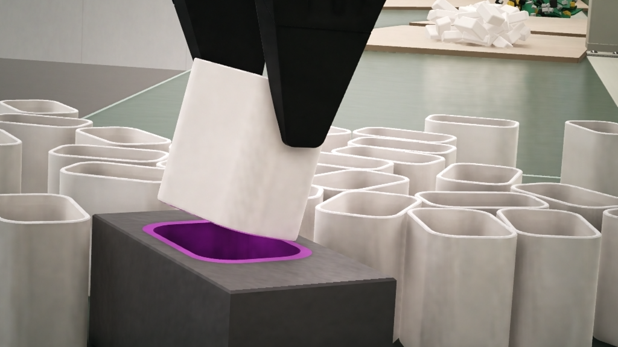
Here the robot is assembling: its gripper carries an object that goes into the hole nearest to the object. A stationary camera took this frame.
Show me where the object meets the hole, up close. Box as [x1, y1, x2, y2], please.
[80, 27, 400, 347]
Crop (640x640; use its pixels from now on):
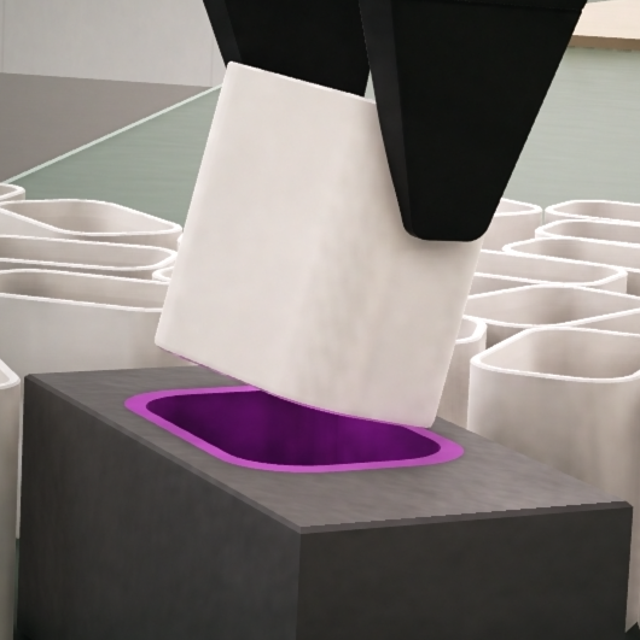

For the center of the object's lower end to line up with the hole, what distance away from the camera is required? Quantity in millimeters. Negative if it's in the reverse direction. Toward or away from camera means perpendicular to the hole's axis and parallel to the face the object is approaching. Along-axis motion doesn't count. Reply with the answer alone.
0.1

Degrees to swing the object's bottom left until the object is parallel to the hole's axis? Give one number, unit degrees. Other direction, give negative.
-12

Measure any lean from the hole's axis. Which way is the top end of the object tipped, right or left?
It's tipped right.

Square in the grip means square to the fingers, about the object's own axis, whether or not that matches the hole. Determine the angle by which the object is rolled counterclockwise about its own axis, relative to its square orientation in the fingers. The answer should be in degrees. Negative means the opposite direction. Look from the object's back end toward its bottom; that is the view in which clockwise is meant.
13

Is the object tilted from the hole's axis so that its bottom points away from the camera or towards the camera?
towards

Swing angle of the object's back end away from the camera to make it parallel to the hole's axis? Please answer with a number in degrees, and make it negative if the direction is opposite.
-6

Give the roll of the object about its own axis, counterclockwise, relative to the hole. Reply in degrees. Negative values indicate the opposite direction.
12

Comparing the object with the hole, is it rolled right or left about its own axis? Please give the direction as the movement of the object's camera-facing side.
right
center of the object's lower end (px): (290,386)
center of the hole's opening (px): (290,425)
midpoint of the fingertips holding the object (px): (356,211)
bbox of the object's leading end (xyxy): [152, 344, 432, 430]
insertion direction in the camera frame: [-0.05, 0.98, 0.17]
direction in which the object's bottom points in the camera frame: [-0.26, 0.96, 0.06]
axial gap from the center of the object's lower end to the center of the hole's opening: 5.7 mm
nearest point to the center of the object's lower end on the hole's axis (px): (292,386)
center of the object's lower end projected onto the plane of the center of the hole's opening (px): (288,426)
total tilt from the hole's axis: 14°
